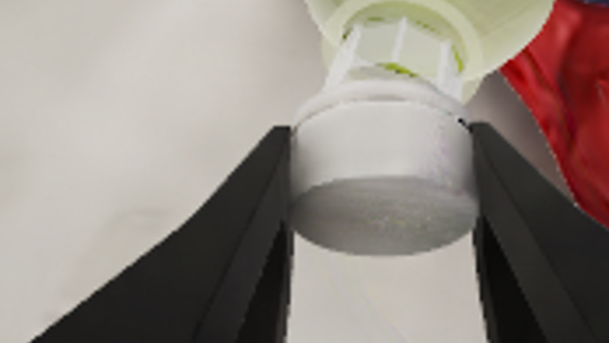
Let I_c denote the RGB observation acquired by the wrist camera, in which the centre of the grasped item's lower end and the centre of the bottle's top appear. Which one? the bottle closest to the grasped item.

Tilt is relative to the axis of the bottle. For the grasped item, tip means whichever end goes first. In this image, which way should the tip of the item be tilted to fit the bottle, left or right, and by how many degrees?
Right, 12 degrees
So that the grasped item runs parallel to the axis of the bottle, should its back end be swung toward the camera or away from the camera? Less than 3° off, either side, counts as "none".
Toward
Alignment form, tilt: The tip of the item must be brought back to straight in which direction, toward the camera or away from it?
The tip must be brought back 12° away from the camera.
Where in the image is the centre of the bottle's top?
[389, 109]
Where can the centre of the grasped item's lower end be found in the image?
[381, 131]
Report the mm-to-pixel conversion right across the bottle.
5.6
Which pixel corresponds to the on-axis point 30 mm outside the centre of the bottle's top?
[355, 257]
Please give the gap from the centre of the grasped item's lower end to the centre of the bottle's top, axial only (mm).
5.4 mm
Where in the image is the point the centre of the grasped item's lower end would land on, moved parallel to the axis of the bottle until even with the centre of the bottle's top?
[386, 109]
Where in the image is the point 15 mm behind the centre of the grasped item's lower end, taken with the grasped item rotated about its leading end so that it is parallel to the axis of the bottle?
[365, 202]
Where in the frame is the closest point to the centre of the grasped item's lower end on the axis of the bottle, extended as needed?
[384, 131]
